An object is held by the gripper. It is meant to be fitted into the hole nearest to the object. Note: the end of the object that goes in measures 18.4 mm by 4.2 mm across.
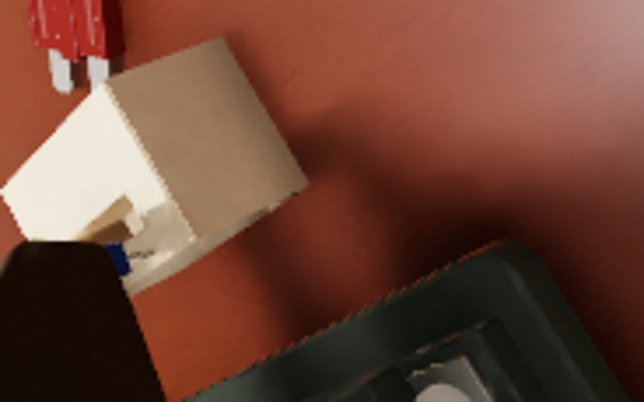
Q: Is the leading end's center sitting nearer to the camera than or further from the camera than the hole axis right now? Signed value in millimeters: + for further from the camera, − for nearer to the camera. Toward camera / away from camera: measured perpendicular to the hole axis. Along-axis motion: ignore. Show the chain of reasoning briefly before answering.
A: Leading end at [126, 263], hole at [101, 236]
Gap along the axis ≈ 2.2 mm
Pushed straight in, it lands at [139, 257]
Its miss has a component of 25.1 px nearer to the camera
Scale that way ≈ 4.29 px/mm
Offset = 25.1 / 4.29 = 5.9 mm
Answer: -5.9

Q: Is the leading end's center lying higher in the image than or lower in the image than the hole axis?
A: lower

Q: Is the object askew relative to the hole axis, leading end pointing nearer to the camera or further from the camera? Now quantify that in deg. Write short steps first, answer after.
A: If it were straight, the object would be seen about 55° from end-on
It's seen about 50° from end-on
Its back end leans 55 - 50 = 5° nearer to the camera, so its leading end points further from the camera
Answer: 5° further

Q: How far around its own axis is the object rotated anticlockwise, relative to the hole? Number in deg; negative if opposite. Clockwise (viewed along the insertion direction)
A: -7

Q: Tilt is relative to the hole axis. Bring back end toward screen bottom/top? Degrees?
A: Toward screen bottom, 8°
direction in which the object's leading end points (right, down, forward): [0.78, -0.21, 0.59]
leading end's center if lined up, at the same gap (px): [89, 242]
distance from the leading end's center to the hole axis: 7.5 mm
